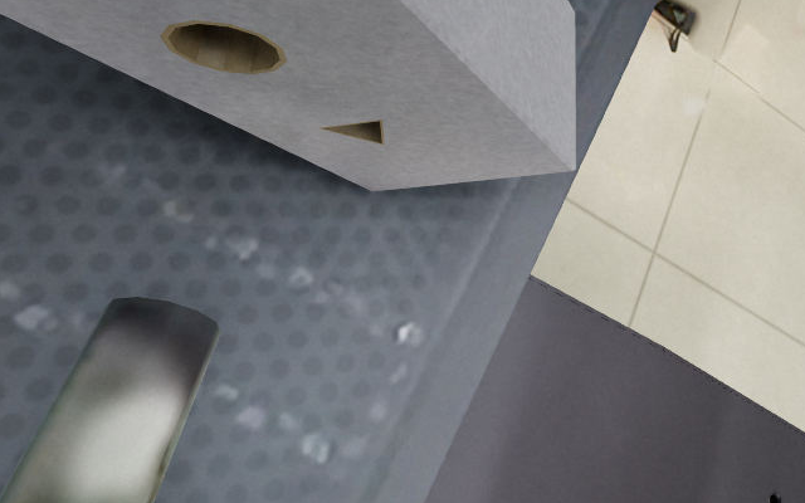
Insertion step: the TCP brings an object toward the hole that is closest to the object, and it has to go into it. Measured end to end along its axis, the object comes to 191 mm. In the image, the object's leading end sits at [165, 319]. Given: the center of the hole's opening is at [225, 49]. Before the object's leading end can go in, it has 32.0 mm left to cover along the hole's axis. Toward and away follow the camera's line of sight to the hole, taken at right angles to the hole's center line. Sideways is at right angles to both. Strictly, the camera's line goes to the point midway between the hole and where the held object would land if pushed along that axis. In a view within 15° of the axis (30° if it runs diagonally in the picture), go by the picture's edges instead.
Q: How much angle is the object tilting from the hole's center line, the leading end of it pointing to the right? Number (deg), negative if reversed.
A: 13
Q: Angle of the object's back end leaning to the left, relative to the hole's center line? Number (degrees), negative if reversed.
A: 13
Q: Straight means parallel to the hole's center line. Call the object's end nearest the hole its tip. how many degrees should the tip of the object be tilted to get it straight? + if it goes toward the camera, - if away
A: +13°
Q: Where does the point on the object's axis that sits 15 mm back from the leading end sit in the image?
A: [88, 476]
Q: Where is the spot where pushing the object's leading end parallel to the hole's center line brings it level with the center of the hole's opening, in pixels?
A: [223, 48]
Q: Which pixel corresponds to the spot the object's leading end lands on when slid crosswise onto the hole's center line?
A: [168, 319]
